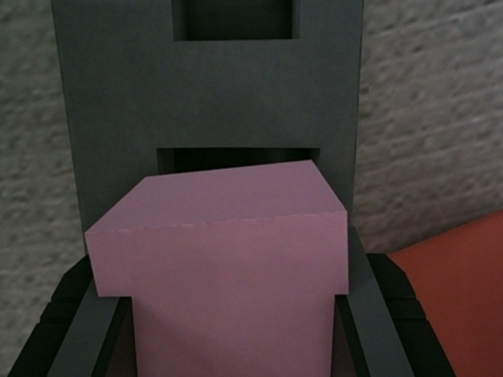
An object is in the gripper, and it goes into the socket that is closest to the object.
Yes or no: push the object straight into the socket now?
No. Turn the object 5° clockwise, as seen from its back end. Shift the object 1.6 mm towards the camera. Then guide it straight in.
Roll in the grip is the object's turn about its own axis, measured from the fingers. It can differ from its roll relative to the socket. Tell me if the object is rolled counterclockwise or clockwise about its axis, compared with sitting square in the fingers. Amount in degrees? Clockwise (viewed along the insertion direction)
counterclockwise, 6°
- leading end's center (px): (238, 247)
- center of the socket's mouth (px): (241, 225)
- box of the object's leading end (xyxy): [145, 158, 324, 326]
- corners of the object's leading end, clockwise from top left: (145, 176), (313, 158), (324, 311), (171, 326)
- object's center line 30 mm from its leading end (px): (235, 323)
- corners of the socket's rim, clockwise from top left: (156, 148), (322, 145), (317, 295), (168, 296)
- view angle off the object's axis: 23°
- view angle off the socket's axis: 22°
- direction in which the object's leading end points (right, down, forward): [-0.01, -0.26, 0.97]
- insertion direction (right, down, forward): [0.00, -0.29, 0.96]
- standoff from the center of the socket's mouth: 8.8 mm
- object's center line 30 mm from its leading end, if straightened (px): (232, 329)
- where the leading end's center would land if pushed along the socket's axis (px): (240, 231)
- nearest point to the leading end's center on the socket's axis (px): (240, 240)
